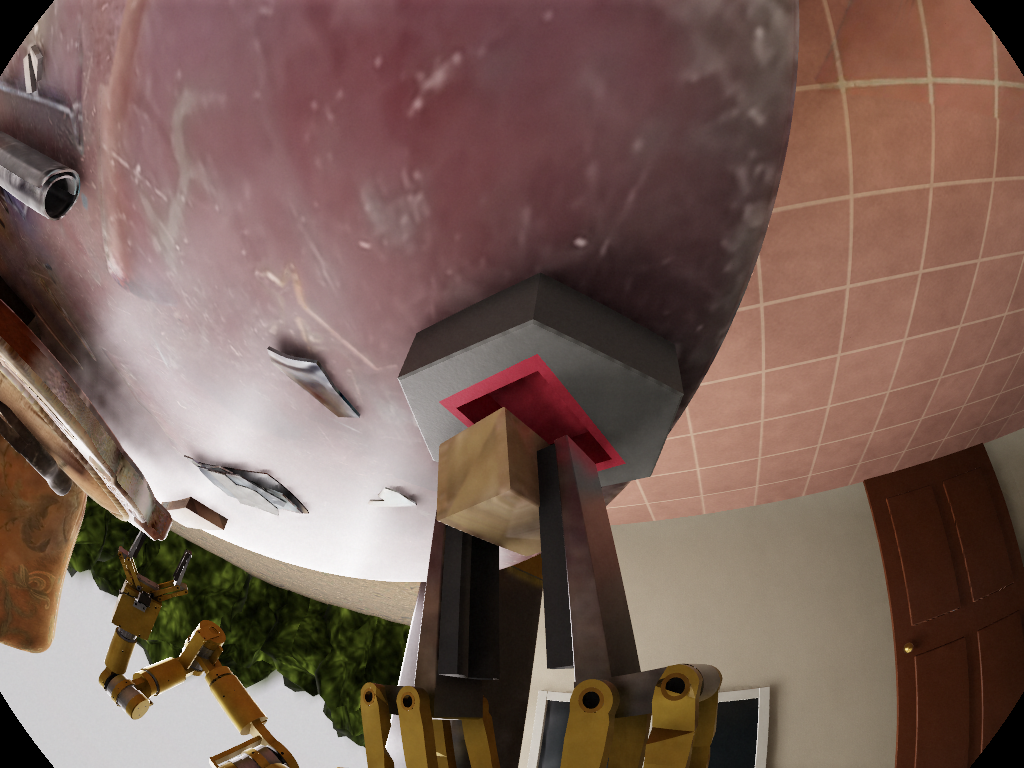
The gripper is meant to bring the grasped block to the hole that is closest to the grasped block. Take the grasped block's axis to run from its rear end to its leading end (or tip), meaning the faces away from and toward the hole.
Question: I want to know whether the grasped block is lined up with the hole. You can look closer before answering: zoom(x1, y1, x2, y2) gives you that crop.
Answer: zoom(270, 330, 620, 680)
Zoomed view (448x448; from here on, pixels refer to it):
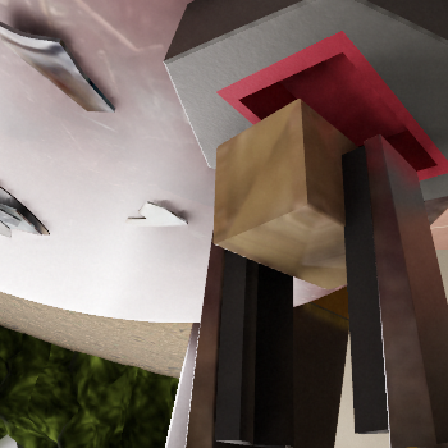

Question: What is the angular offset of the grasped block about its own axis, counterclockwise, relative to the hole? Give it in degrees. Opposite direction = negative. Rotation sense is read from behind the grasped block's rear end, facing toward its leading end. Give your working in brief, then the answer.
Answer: Across its leading end, its midline runs from (270, 179) to (357, 144)
Matched to the hole, that would run from (269, 179) to (357, 144)
So it's rolled about 0°
So: 0

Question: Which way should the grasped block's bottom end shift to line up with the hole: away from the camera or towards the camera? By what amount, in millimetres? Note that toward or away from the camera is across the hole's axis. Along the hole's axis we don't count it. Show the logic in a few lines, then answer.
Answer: Leading end at (311, 163), hole at (343, 135)
Gap along the axis ≈ 7.8 mm
Pushed straight in, it lands at (315, 140)
Its miss has a component of 9.2 px away from the camera
Scale that way ≈ 1.89 px/mm
Offset = 9.2 / 1.89 = 4.9 mm
So: 4.9 mm towards

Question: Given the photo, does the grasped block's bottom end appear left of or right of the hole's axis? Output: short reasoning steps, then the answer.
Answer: Leading end at (311, 163), hole at (343, 135)
Gap along the axis ≈ 7.8 mm
Pushed straight in, it lands at (315, 140)
Its miss has a component of 27.1 px left
Scale that way ≈ 3.48 px/mm
Offset = 27.1 / 3.48 = 7.8 mm
So: Left

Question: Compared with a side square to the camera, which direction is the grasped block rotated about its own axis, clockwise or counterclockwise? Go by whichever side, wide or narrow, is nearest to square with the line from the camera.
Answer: Counterclockwise

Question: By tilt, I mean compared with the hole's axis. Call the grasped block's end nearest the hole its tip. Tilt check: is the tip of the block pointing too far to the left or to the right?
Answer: left

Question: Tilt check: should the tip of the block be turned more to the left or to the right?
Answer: right

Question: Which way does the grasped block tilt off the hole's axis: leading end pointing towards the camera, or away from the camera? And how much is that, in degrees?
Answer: 1° away
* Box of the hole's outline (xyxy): [243, 52, 435, 191]
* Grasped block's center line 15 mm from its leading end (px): (315, 210)
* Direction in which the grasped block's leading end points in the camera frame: [-0.06, -0.75, 0.66]
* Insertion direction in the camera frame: [0.14, -0.75, 0.64]
